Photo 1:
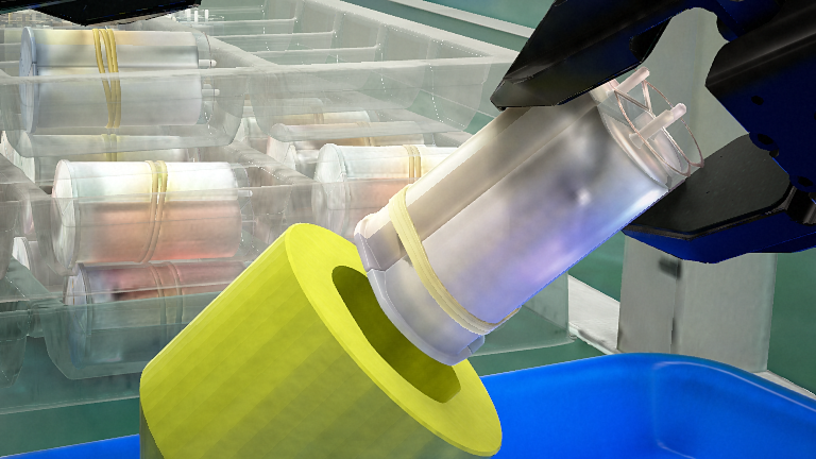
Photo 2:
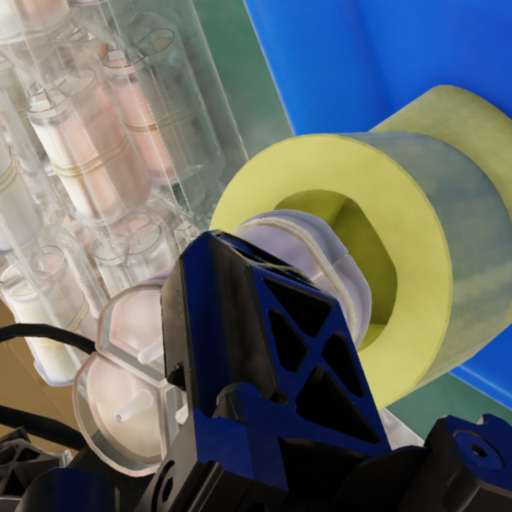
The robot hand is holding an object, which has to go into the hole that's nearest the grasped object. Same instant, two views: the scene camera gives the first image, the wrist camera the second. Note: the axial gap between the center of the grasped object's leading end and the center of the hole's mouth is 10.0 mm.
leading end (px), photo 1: (417, 291)
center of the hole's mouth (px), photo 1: (397, 334)
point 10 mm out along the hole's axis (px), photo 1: (431, 304)
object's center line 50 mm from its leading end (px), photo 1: (596, 151)
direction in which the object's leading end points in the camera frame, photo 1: [-0.71, 0.57, 0.40]
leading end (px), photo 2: (289, 294)
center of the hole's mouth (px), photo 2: (319, 274)
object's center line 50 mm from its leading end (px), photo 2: (194, 363)
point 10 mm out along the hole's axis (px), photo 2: (298, 280)
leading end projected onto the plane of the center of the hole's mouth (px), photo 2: (310, 288)
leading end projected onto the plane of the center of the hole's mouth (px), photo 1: (384, 322)

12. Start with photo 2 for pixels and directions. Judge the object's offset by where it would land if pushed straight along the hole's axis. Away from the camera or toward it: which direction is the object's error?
Away from the camera.

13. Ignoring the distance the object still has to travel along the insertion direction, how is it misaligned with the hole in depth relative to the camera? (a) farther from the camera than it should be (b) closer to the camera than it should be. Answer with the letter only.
a

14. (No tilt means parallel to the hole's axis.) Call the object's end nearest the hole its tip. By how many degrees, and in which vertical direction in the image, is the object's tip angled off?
8° up

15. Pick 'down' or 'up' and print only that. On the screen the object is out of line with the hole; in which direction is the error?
down

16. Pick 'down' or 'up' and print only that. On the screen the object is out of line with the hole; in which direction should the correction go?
up

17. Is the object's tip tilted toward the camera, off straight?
No.

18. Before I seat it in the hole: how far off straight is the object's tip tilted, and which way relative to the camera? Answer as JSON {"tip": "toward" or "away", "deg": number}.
{"tip": "away", "deg": 8}

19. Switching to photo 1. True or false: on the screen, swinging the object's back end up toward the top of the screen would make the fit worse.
False
